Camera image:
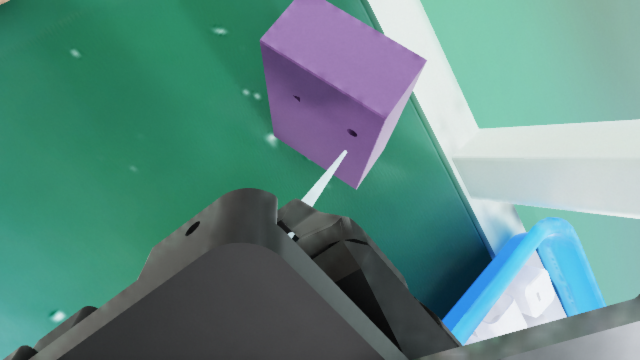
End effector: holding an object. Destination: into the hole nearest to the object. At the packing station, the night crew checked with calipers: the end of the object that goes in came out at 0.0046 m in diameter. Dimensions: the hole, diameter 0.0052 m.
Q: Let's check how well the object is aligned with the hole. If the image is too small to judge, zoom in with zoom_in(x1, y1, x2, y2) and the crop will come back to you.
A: zoom_in(290, 100, 400, 210)
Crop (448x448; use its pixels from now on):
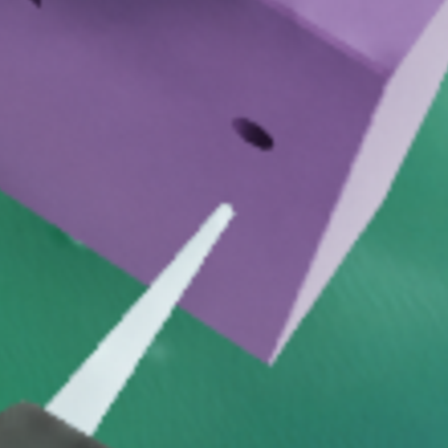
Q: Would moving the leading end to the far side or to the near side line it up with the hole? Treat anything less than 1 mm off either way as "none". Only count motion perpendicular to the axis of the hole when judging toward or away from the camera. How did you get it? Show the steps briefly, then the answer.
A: Leading end at [227, 209], hole at [252, 133]
Gap along the axis ≈ 10.3 mm
Pushed straight in, it lands at [282, 132]
Its miss has a component of 18.3 px to the near side
Scale that way ≈ 3.95 px/mm
Offset = 18.3 / 3.95 = 4.6 mm
Final answer: far side
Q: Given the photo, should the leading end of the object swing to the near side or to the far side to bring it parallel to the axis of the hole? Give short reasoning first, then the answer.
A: If it were straight, the object would be seen about 69° from end-on
It's seen about 58° from end-on
Its back end leans 69 - 58 = 11° to the near side, so its leading end points to the far side
Final answer: near side
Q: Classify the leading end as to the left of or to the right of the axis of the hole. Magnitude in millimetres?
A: right, 2.4 mm
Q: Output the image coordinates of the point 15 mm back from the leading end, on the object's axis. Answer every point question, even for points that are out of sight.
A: [147, 315]
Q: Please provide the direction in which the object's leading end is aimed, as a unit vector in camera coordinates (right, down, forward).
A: [0.54, -0.72, 0.45]
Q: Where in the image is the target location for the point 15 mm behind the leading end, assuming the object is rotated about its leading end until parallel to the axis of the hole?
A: [143, 325]
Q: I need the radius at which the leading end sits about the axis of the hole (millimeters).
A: 5.2 mm
